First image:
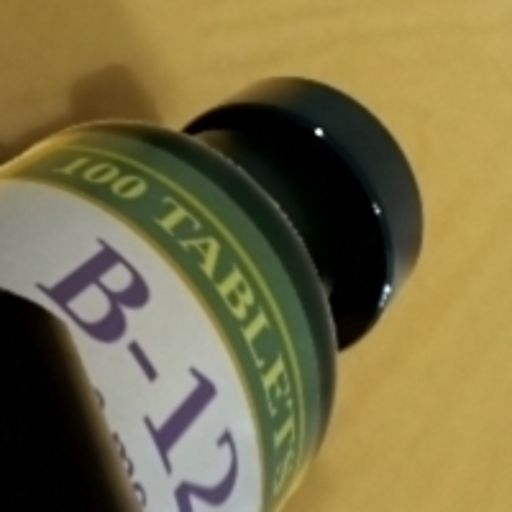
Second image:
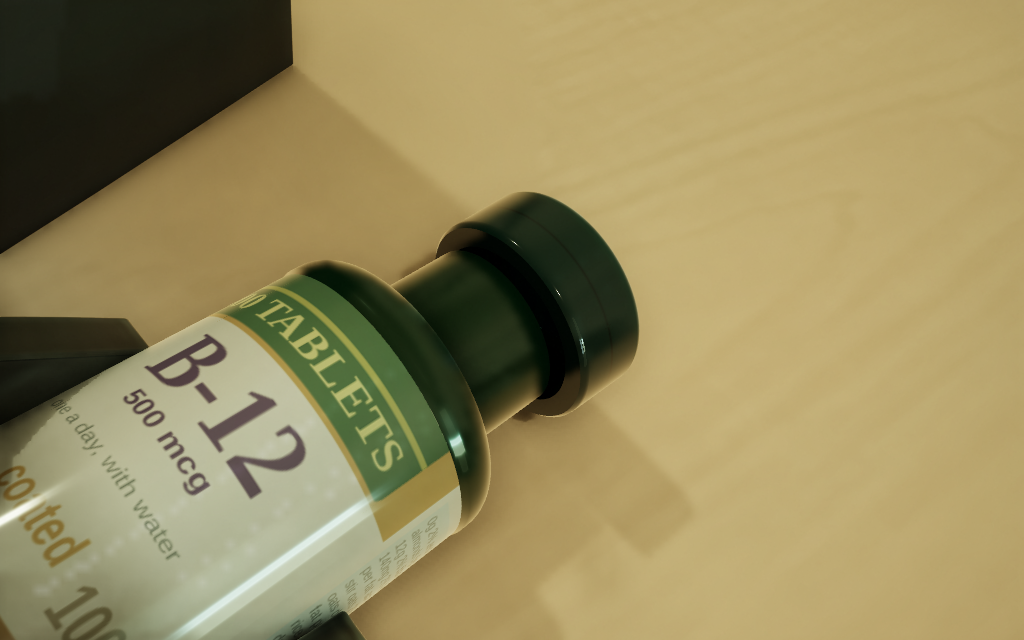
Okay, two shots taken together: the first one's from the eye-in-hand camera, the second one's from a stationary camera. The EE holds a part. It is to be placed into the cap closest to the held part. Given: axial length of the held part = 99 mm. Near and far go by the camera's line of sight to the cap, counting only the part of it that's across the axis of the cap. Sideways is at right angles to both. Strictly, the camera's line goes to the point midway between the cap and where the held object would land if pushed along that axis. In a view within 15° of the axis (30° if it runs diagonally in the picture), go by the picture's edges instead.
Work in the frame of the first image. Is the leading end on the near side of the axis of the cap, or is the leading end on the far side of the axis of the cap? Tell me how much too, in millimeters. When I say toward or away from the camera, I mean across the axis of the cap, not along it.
Far side, 1.7 mm
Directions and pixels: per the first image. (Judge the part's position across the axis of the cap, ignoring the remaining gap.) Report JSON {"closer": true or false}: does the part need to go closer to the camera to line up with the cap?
{"closer": true}
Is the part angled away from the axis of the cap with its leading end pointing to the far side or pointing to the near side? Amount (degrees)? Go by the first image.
Far side, 1°
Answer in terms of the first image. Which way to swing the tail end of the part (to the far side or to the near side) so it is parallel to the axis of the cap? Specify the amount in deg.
Far side, 1°
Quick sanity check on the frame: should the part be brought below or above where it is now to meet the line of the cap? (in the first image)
Below
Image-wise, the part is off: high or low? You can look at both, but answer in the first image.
High
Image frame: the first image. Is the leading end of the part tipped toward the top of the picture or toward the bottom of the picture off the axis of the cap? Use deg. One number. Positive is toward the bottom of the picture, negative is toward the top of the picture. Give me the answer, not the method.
-1
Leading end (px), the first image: x=241, y=231
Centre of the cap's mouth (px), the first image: x=262, y=235
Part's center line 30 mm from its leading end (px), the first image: x=123, y=339
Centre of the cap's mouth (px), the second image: x=503, y=324
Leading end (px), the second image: x=488, y=327
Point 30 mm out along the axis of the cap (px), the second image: x=367, y=412
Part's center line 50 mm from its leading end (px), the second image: x=248, y=482
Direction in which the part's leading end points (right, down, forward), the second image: [0.72, -0.47, 0.51]
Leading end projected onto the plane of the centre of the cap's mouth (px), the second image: x=493, y=324
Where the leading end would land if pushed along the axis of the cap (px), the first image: x=244, y=227
